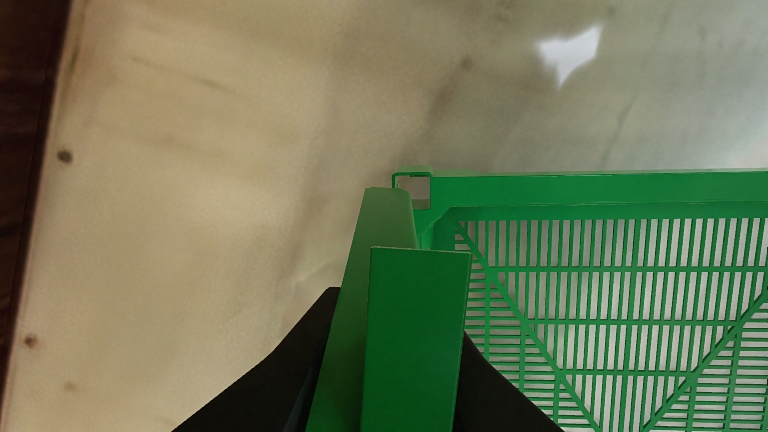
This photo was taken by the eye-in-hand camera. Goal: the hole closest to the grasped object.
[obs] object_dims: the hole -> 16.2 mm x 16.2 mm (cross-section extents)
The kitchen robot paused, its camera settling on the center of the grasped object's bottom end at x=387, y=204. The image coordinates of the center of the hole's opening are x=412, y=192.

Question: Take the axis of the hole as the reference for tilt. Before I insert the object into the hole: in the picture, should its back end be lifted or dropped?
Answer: Lifted
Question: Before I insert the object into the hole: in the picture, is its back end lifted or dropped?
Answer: Dropped
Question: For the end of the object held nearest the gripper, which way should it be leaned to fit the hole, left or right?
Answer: left
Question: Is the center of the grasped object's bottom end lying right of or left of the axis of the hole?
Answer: left
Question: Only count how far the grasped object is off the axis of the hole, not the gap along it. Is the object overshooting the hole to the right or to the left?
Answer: left
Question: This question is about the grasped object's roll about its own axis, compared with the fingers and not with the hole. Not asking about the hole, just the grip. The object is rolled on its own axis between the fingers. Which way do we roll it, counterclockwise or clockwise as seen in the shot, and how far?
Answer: Counterclockwise, 3°
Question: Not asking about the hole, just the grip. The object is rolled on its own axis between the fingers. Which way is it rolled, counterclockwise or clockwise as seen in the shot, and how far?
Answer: Clockwise, 3°
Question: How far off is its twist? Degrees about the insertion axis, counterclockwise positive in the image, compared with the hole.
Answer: -6
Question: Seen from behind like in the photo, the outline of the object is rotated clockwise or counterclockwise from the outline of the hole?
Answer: clockwise
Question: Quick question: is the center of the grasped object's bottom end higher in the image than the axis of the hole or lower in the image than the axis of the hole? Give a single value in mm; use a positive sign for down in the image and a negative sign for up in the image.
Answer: 3.6
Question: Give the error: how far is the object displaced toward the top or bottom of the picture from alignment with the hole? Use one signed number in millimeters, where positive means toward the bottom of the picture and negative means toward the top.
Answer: +3.6 mm
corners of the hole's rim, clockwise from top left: x=394, y=175, x=430, y=174, x=430, y=209, x=395, y=210
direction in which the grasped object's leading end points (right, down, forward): [0.02, -0.27, 0.96]
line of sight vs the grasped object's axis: 14 deg
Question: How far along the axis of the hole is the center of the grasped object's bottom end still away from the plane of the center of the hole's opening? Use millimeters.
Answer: Can't tell exactly from nearly end-on: probably 5 to 29 mm. A look from the side would settle it.
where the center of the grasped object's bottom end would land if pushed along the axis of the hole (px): x=389, y=200
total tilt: 5 deg
